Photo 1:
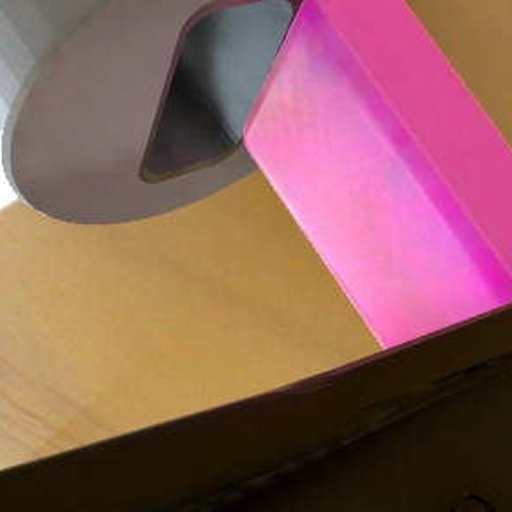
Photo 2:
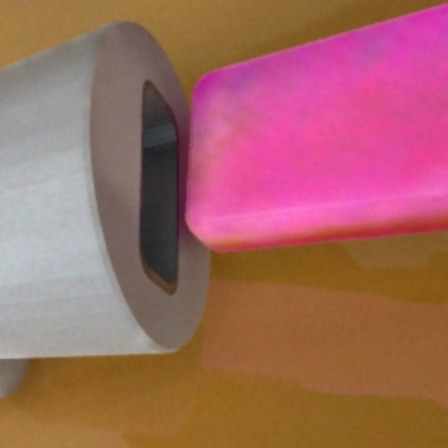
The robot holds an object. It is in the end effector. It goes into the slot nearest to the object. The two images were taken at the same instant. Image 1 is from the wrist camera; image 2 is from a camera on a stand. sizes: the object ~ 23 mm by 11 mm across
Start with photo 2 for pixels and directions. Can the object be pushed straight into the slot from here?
Not yet. Swing the object's rear end 2° up in the image, pivoting on its leading end. Move the object 1.7 mm down in the image and 9.0 mm closer to the camera. Then push it straight in.
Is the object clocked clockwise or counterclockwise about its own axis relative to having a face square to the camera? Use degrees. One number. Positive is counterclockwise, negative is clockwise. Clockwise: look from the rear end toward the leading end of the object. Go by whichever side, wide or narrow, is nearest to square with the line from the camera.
-27
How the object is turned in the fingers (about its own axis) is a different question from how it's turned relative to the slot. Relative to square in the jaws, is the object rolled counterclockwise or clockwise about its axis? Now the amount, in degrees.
9° counterclockwise
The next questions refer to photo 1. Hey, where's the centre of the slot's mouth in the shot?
(216, 93)
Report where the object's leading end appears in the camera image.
(302, 53)
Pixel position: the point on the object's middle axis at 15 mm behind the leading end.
(388, 174)
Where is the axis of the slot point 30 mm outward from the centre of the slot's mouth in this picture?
(391, 335)
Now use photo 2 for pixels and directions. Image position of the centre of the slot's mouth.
(160, 187)
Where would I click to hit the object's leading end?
(196, 166)
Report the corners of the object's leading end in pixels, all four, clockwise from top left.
(187, 72), (211, 109), (204, 256), (178, 231)
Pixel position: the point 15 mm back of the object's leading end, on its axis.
(341, 138)
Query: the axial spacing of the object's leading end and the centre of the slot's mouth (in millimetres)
1.9
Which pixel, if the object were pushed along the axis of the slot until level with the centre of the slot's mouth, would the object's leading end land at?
(180, 169)
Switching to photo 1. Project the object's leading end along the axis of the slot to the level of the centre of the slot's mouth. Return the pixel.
(291, 38)
